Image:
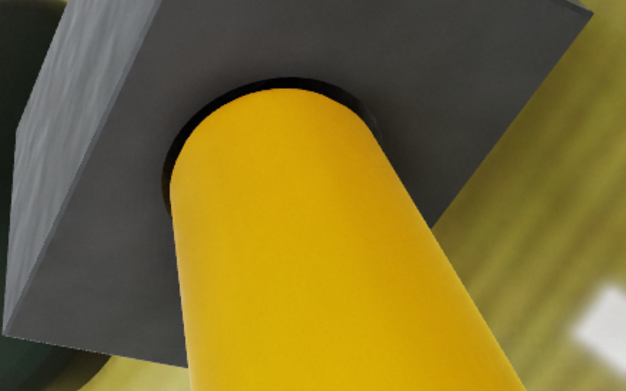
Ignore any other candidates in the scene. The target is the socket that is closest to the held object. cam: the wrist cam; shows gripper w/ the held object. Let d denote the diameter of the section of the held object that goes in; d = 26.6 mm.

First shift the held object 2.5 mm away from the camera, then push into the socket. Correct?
Yes. It's already straight, so go ahead.
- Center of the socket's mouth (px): (274, 175)
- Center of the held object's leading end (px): (271, 169)
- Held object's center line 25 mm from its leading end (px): (324, 327)
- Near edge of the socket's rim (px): (242, 85)
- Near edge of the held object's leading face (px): (242, 89)
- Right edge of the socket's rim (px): (382, 136)
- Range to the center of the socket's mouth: 9.8 cm
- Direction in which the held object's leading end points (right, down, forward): [-0.15, -0.56, 0.81]
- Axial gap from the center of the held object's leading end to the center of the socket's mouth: 1.7 mm
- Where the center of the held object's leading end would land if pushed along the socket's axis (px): (268, 160)
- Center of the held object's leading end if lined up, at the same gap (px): (277, 184)
